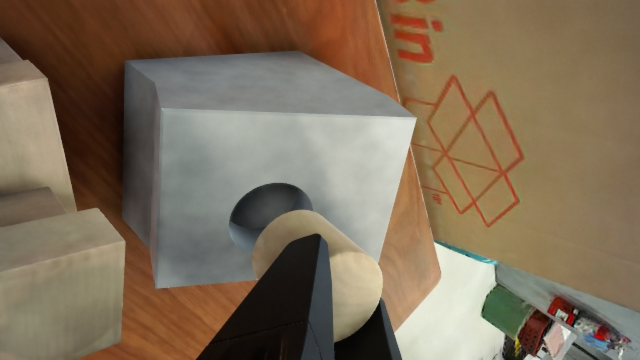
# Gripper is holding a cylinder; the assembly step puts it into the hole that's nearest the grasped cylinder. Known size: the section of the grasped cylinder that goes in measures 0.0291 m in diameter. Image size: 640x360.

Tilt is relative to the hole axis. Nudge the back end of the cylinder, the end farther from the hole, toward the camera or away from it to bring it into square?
Away from it
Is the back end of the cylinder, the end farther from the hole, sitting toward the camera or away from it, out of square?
Toward the camera
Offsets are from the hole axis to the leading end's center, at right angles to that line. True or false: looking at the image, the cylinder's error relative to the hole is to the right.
True
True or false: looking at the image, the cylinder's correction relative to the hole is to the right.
False
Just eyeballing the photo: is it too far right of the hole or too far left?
It's too far right.
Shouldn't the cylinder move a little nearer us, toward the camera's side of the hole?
Yes
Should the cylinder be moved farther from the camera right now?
No
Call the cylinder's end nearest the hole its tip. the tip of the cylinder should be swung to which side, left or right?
right
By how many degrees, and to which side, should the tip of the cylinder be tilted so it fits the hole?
11° to the right
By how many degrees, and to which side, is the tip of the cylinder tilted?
11° to the left
